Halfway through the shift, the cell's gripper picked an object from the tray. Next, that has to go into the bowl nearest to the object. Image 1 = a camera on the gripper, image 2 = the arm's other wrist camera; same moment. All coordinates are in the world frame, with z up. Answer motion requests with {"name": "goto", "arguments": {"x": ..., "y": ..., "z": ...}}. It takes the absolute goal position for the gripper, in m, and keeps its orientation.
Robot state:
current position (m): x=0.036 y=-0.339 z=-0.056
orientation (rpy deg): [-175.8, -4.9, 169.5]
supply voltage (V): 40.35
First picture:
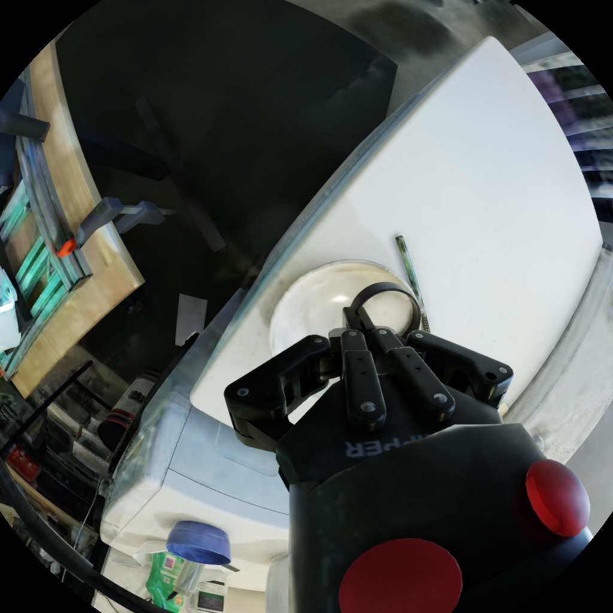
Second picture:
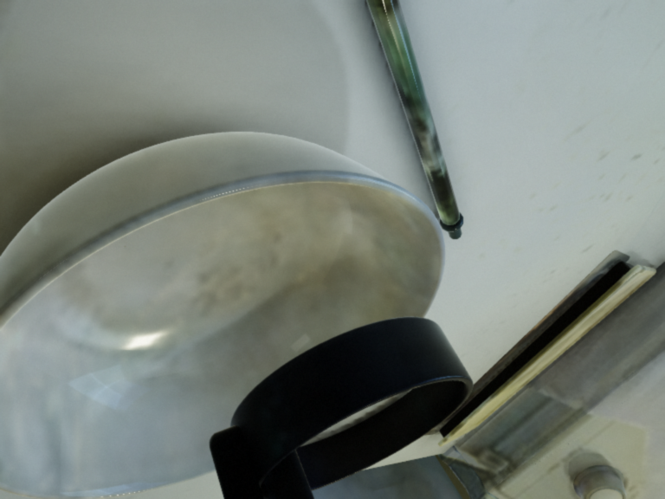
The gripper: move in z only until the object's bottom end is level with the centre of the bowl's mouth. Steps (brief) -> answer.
Now at x=0.036 y=-0.339 z=-0.056
Move by x=0.000 y=0.000 z=-0.033
x: 0.036 + 0.000 = 0.036
y: -0.339 + 0.000 = -0.339
z: -0.056 - 0.033 = -0.089
Answer: {"name": "goto", "arguments": {"x": 0.036, "y": -0.339, "z": -0.089}}
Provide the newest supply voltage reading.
40.35 V
